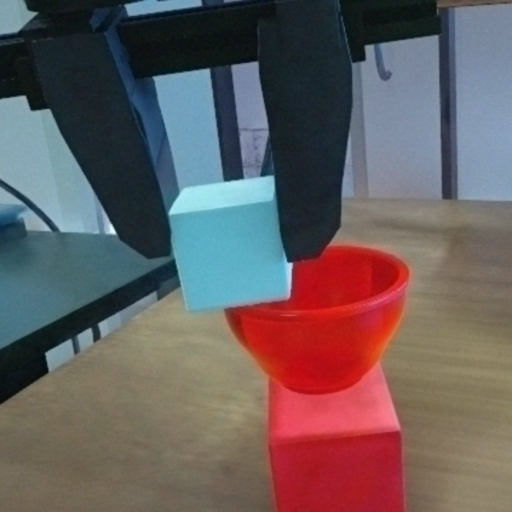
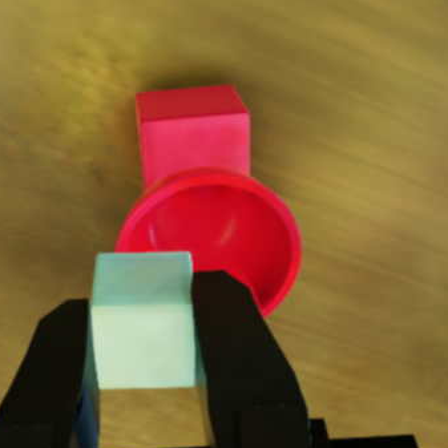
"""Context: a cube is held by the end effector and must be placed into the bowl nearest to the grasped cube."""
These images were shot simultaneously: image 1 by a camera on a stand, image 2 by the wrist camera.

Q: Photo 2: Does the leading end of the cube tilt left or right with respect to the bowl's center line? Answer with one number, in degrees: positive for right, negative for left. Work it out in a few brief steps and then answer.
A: Leading end at (144, 291)
20 mm back along its center line: (144, 340)
If it were straight, that would be at (149, 339)
The difference has a component of 5.4 px left
At about 4.41 px/mm, that's 5.4 / 4.41 = 1.2 mm
Its back end leans asin(1.2 / 20) = 3° that way, so its leading end points right
Answer: 3
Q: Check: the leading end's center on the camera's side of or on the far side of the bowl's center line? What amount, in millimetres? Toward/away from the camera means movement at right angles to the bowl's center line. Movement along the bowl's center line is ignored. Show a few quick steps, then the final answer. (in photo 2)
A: Photo 2: leading end at (144, 291), bowl at (209, 261)
Photo 1: leading end at (243, 287), bowl at (313, 275)
Let g be the gap along the axis, d the offset away from photo 2's camera, and s the offset to the right in photo 2
s ≈ -17.2 mm
In photo 2 it looks 2.9 mm out along the axis: 0.52 g + 0.85 d + 0.08 s = 2.9
In photo 1 it looks -1.4 mm out along the axis: 0.94 g - 0.34 d + 0.04 s = -1.4
Solving: g = 0.9 mm, d = 4.5 mm
Answer: far side, 4.5 mm
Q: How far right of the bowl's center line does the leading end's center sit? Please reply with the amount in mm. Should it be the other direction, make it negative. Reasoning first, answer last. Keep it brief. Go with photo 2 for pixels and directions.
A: Leading end at (144, 291), bowl at (209, 261)
Gap along the axis ≈ 0.9 mm
Pushed straight in, it lands at (144, 289)
Its miss has a component of 68.5 px left
Scale that way ≈ 3.98 px/mm
Offset = 68.5 / 3.98 = 17.2 mm
Answer: -17.2
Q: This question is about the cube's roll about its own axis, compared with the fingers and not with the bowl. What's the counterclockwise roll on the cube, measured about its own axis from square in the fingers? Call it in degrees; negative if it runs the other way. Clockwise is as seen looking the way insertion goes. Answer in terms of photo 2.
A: -3
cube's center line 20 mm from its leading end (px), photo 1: (227, 206)
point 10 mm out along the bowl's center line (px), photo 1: (309, 236)
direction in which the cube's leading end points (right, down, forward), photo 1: [0.13, 0.93, 0.34]
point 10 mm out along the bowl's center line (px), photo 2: (215, 283)
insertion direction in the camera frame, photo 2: [-0.07, -0.45, 0.89]
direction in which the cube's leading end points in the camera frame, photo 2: [-0.01, -0.46, 0.89]
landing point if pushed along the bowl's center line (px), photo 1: (243, 291)
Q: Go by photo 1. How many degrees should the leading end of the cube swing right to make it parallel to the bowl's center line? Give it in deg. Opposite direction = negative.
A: -3
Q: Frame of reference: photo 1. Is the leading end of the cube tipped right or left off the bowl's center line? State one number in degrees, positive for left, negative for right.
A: -3
